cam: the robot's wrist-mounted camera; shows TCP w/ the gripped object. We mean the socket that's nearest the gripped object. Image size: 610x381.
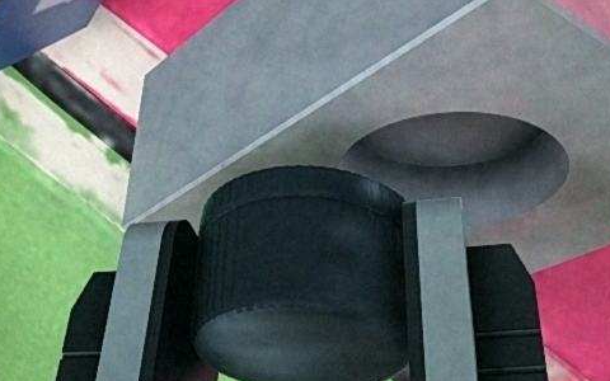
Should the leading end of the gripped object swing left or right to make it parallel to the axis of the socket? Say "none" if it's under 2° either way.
none
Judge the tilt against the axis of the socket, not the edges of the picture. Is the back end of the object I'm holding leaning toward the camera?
Yes.
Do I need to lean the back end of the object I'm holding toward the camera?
No.
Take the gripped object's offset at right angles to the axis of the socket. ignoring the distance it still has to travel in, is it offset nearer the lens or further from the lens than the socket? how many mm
nearer the lens, 7.4 mm
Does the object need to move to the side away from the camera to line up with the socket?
Yes
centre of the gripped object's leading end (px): (309, 221)
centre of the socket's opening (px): (451, 175)
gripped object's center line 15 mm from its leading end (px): (305, 329)
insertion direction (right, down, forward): [0.04, -0.82, 0.57]
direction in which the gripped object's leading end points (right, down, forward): [0.05, -0.79, 0.61]
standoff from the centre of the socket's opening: 10.9 mm
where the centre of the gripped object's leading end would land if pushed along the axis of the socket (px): (311, 150)
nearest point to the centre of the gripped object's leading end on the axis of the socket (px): (456, 246)
